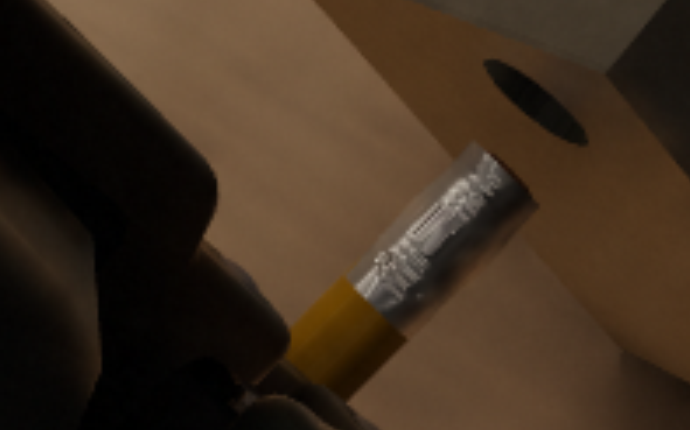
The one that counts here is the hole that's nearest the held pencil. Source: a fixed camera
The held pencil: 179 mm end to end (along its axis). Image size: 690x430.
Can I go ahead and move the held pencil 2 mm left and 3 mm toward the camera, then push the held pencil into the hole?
Not yet. Swing the held pencil's back end 5.1° right and 11.5° toward the camera, pivoting on its leading end. Then make that move, and slide it straight in.
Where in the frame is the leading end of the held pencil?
(511, 169)
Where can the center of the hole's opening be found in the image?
(535, 102)
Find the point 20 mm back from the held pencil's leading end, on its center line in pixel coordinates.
(337, 344)
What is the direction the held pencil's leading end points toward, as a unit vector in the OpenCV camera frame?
[0.70, -0.71, 0.03]
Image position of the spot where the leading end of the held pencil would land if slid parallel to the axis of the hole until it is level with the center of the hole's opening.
(547, 125)
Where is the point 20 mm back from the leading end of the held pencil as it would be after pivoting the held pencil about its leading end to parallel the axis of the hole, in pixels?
(355, 358)
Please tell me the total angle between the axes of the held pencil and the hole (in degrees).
12.6°
